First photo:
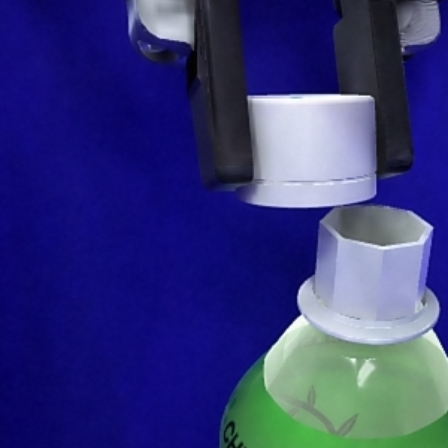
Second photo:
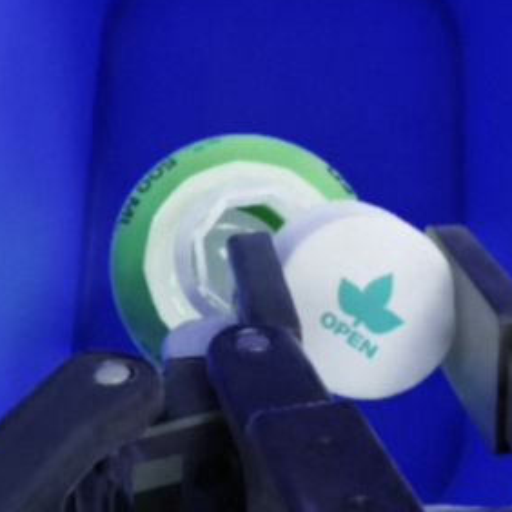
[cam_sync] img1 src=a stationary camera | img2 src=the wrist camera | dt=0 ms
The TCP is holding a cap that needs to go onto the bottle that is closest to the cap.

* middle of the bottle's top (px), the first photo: x=377, y=224
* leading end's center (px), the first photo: x=307, y=194
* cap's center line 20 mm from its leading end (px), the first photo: x=304, y=100
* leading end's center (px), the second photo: x=342, y=282
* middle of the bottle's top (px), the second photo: x=258, y=250
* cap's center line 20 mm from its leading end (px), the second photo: x=366, y=306
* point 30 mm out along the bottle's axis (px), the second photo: x=272, y=239
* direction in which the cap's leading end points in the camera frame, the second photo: [0.01, -0.02, 1.00]
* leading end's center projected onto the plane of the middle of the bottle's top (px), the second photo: x=337, y=283
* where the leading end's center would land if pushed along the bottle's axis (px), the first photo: x=305, y=217

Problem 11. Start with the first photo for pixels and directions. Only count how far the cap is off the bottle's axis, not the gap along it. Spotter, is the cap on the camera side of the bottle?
No

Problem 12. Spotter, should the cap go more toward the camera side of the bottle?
Yes

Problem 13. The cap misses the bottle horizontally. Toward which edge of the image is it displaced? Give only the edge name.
left

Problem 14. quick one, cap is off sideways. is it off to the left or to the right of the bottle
to the left

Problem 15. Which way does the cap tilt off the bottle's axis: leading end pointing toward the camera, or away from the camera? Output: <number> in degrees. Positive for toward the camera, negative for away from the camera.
11

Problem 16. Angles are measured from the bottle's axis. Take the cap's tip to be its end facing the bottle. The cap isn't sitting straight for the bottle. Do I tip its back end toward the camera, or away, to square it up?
Toward

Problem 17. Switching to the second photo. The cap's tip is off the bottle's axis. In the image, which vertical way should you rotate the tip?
Down

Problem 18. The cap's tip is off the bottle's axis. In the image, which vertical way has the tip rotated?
Up

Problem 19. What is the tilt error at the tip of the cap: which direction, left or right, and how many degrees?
Left, 2°
